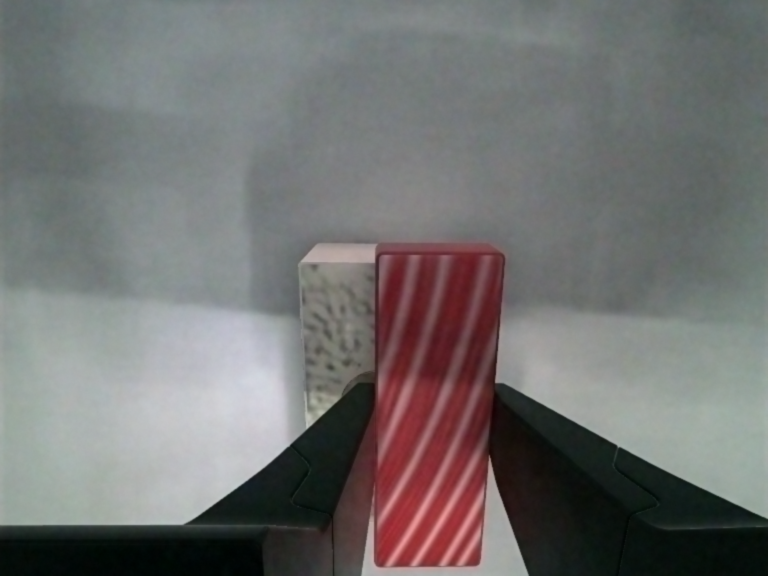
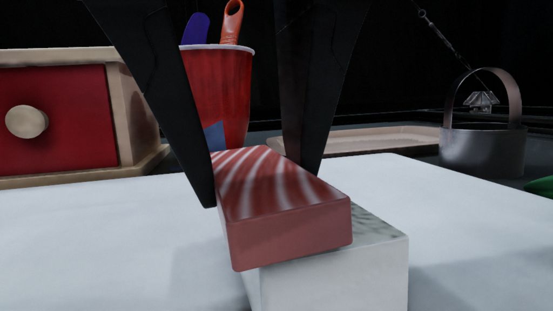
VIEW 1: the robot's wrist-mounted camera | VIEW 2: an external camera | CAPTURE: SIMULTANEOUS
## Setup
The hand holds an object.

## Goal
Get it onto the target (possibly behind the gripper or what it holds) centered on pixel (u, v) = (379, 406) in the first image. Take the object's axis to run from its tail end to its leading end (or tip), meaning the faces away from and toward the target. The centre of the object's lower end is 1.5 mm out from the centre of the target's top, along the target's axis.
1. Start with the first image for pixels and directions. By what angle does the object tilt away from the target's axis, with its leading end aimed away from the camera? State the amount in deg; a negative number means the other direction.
0
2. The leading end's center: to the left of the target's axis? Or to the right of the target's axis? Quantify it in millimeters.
11.5 mm right
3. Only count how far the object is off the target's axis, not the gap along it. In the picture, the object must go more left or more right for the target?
More left
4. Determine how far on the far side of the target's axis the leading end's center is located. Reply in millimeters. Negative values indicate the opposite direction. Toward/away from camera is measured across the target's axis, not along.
-2.4
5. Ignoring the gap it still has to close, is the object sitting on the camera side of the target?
Yes
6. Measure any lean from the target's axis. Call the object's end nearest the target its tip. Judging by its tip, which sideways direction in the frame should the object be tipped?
Right
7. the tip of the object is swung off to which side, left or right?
left
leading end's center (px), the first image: (427, 400)
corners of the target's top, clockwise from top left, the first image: (296, 261), (463, 263), (449, 528), (309, 524)
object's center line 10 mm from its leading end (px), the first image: (433, 423)
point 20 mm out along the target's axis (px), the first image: (374, 458)
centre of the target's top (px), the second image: (290, 198)
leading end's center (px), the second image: (257, 201)
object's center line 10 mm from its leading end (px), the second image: (254, 170)
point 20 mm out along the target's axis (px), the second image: (287, 138)
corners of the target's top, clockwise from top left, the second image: (223, 179), (305, 169), (412, 233), (259, 262)
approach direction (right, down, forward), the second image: [0.05, 0.98, 0.19]
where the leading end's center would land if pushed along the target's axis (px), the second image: (258, 206)
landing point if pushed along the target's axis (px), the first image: (427, 397)
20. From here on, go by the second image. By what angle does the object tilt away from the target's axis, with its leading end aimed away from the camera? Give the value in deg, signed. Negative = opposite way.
1
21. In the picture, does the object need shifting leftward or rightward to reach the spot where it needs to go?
It needs shifting rightward.
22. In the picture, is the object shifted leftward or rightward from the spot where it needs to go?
It's shifted leftward.
